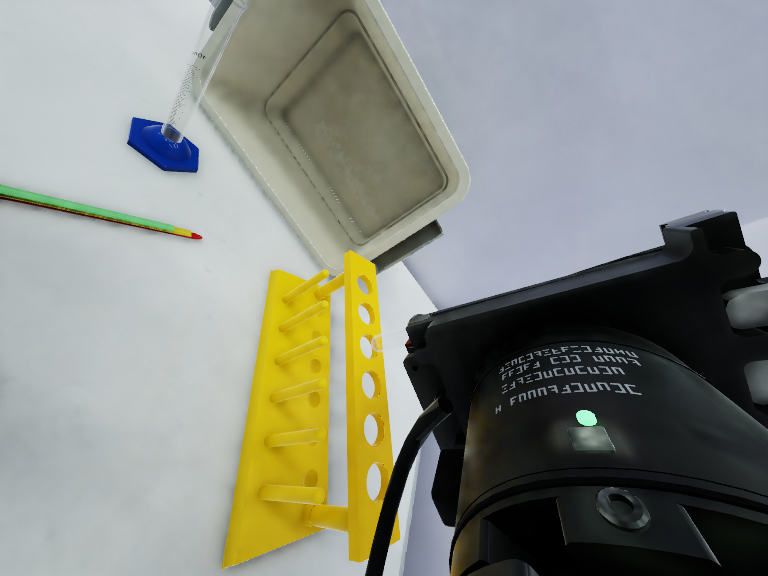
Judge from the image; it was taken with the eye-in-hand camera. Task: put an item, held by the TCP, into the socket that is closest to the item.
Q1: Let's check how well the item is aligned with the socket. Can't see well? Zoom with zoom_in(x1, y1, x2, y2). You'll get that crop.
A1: zoom_in(330, 290, 430, 390)
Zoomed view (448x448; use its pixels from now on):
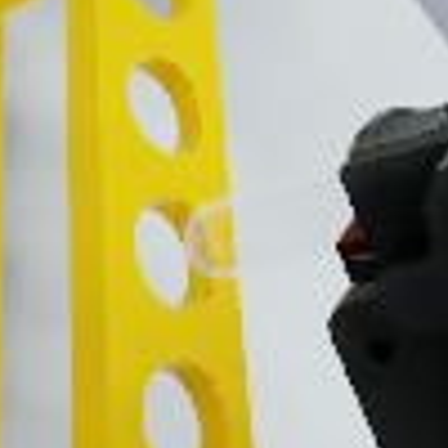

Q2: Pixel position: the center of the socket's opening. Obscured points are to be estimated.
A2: [176, 252]

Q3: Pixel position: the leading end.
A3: [191, 246]

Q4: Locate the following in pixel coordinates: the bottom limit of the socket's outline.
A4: [195, 307]

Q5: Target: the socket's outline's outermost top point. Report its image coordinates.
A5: [158, 198]

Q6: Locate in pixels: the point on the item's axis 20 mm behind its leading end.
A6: [277, 225]

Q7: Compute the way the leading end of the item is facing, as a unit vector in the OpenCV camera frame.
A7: [-0.83, 0.31, 0.47]

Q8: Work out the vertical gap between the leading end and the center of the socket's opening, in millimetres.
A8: 3.8

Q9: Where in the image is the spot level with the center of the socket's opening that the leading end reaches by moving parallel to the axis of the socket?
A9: [177, 251]
